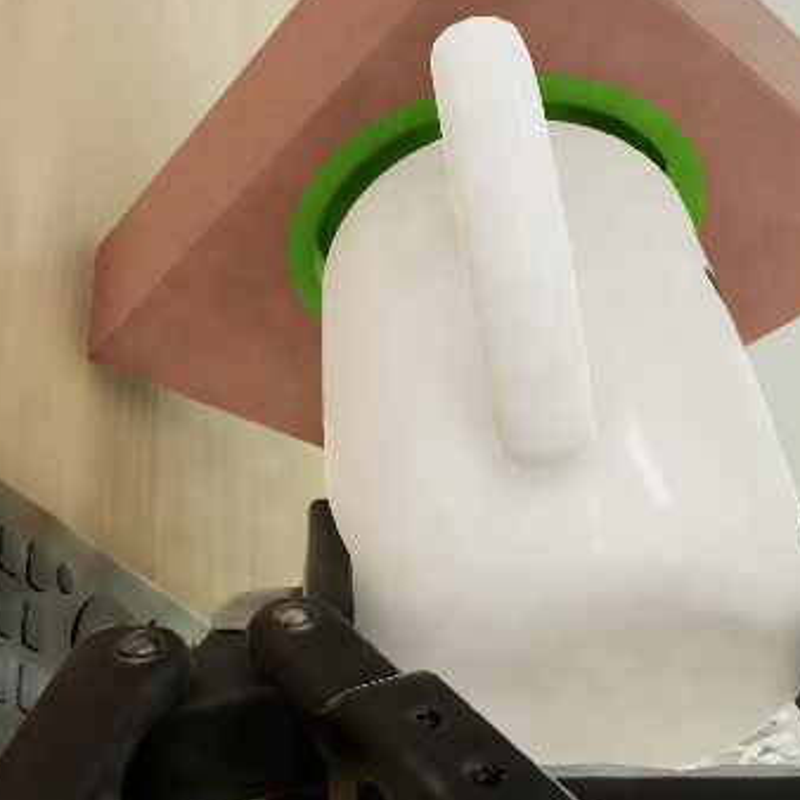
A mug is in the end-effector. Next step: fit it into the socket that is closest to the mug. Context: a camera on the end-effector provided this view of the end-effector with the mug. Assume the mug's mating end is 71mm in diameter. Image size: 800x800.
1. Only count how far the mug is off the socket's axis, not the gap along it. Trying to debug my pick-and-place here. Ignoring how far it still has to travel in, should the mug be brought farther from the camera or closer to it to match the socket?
Farther
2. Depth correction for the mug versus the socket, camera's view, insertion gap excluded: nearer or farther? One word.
farther
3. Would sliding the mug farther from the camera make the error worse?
No
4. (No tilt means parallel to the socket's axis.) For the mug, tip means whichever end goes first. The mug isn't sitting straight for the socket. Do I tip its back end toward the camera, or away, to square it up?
Away
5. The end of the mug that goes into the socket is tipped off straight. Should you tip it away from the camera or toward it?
toward
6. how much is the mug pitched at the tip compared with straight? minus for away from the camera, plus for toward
-11°
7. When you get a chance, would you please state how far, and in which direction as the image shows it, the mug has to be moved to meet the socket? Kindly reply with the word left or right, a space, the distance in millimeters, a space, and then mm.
left 1.0 mm
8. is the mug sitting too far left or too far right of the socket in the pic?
too far right
